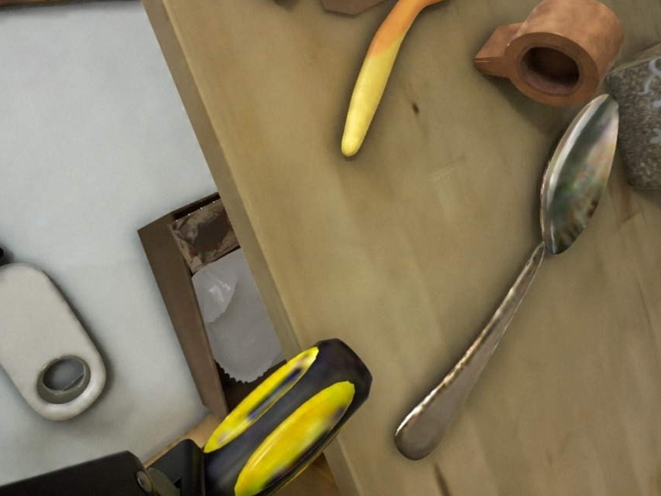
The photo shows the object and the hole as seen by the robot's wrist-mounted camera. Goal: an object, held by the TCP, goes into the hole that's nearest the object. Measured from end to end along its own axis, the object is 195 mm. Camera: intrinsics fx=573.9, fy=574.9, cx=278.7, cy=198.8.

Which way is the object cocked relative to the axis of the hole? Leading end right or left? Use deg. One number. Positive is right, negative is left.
12

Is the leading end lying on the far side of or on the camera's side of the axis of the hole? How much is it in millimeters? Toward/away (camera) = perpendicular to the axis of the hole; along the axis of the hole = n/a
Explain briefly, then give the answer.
Leading end at [354, 357], hole at [548, 70]
Gap along the axis ≈ 152.8 mm
Pushed straight in, it lands at [559, 56]
Its miss has a component of 17.5 px towards the camera
Scale that way ≈ 1.8 px/mm
Offset = 17.5 / 1.8 = 9.7 mm
=> camera's side, 9.7 mm
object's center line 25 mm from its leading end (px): [298, 410]
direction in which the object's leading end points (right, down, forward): [0.75, -0.59, 0.29]
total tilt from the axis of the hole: 12 degrees
